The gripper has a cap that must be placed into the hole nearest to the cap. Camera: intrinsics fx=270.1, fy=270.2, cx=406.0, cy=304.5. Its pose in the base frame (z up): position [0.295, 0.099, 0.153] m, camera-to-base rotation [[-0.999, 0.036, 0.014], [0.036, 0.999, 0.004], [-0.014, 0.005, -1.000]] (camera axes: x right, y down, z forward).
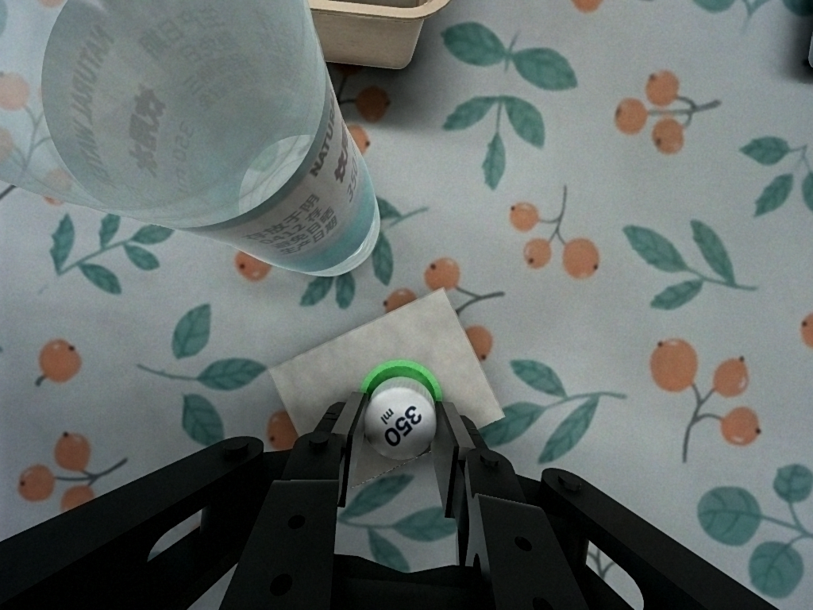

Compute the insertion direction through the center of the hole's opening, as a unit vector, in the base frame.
[0.00, 0.00, -1.00]
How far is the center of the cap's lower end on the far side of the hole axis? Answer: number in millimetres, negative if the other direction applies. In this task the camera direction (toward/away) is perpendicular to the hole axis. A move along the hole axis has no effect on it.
+2.4
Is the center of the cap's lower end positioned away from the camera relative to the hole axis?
Yes
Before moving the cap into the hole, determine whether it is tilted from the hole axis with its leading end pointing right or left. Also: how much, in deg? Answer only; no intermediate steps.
0.8° right
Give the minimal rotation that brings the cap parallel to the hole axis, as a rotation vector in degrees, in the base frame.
[2, -1, 0]
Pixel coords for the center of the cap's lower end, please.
(401, 409)
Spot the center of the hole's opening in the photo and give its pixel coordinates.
(400, 401)
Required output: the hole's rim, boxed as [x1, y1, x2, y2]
[364, 366, 436, 437]
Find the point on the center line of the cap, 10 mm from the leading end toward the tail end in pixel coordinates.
(400, 419)
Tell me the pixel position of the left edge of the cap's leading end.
(368, 405)
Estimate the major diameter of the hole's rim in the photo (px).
72
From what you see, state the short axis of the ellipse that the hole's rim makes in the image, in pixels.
71
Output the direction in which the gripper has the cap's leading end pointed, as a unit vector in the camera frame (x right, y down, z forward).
[0.03, -0.04, 1.00]
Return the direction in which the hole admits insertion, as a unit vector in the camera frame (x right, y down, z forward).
[0.01, 0.00, 1.00]
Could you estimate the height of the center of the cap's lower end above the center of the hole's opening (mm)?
2.3
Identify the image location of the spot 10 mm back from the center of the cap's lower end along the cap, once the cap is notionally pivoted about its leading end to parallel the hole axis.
(400, 418)
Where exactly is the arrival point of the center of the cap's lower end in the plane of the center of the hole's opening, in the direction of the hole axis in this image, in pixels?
(401, 407)
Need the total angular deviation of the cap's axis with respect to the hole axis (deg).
2.1
